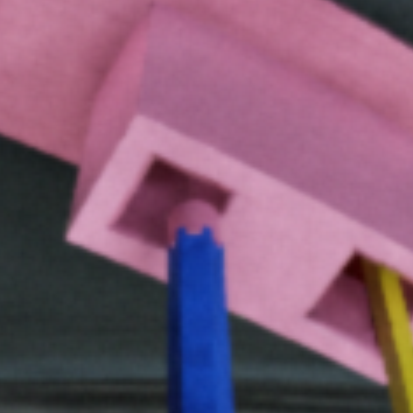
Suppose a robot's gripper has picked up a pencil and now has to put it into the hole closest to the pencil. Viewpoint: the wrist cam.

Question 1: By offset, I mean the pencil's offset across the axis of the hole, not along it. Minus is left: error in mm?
5 mm
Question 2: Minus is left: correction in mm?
-5 mm
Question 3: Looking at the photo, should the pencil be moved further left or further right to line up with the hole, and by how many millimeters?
Further left, 5 mm
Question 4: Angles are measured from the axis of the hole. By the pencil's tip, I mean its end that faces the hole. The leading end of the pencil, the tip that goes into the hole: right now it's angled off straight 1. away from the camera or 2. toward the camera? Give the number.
2
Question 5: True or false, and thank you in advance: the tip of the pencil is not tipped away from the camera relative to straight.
True
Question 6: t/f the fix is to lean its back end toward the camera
true
